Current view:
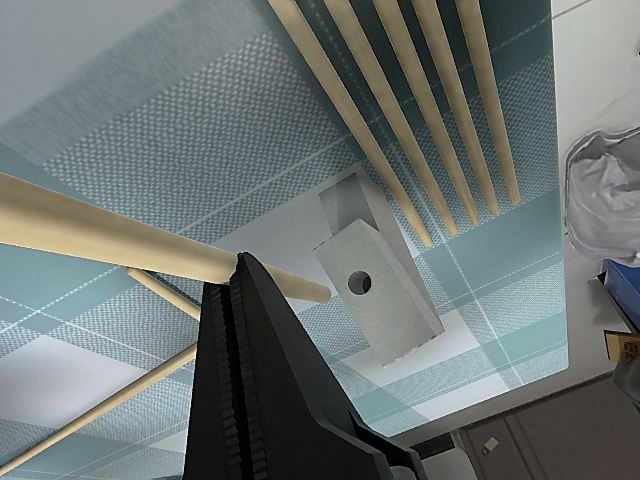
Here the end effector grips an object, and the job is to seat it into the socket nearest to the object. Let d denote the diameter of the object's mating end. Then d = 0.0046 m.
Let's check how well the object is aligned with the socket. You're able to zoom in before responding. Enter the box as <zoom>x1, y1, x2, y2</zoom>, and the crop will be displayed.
<zoom>270, 220, 410, 360</zoom>
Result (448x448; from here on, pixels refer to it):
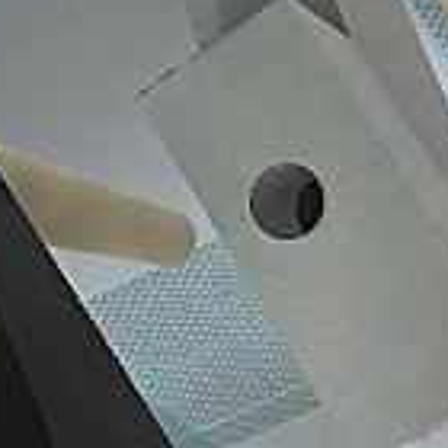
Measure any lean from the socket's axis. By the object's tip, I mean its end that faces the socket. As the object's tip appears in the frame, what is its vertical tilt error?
Tip tilted down
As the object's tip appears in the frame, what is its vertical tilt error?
Tip tilted down
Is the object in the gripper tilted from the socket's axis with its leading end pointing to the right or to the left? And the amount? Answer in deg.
Right, 1°
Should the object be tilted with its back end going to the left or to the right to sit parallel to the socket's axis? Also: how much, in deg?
Right, 1°
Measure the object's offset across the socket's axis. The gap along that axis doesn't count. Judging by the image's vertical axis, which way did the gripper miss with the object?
Down
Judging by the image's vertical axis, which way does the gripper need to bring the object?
Up
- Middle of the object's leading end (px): (172, 239)
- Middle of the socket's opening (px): (286, 201)
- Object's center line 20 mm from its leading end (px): (65, 210)
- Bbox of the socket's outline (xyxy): [249, 162, 324, 240]
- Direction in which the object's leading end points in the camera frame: [0.34, 0.19, 0.92]
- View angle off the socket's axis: 14°
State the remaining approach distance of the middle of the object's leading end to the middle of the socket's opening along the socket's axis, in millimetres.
Can't tell exactly when looking along the axis: probably 15 to 29 mm. A look from the side would help.
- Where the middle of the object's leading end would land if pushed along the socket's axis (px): (235, 244)
